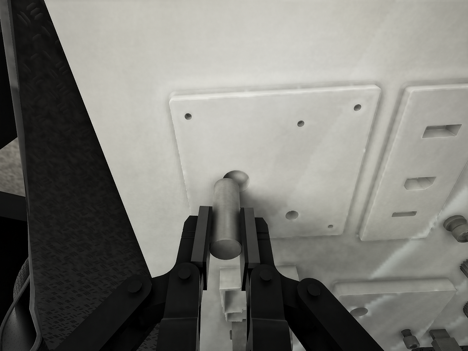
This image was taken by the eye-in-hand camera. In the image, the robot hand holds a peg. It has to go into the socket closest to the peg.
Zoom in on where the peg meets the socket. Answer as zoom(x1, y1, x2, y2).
zoom(180, 160, 300, 280)
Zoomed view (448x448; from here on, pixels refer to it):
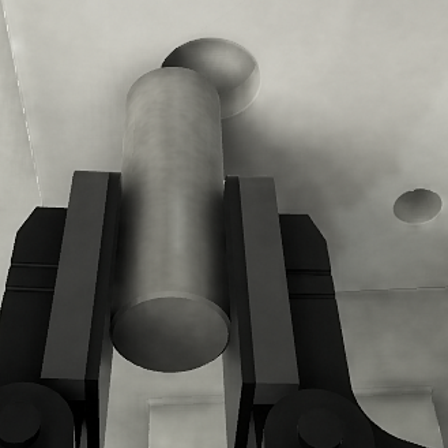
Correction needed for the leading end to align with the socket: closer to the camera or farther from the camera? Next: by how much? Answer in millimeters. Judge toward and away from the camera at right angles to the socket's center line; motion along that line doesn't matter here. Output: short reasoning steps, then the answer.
Leading end at [173, 103], socket at [209, 80]
Gap along the axis ≈ 0.9 mm
Pushed straight in, it lands at [173, 100]
Its miss has a component of 18.7 px farther from the camera
Scale that way ≈ 4.65 px/mm
Offset = 18.7 / 4.65 = 4.0 mm
=> 4.0 mm closer
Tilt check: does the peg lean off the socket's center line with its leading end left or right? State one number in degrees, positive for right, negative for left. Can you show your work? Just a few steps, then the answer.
Leading end at [173, 103]
30 mm back along its center line: [171, 228]
If it were straight, that would be at [171, 229]
The difference has a component of 0.0 px left
At about 6.79 px/mm, that's 0.0 / 6.79 = 0.0 mm
Its tail end leans asin(0.0 / 30) = 0° that way
=> 0
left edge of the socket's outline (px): [158, 81]
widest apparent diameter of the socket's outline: 101 px
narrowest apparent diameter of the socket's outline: 80 px
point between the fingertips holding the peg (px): [171, 251]
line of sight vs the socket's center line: 37°
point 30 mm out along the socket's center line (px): [214, 204]
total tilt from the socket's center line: 0°
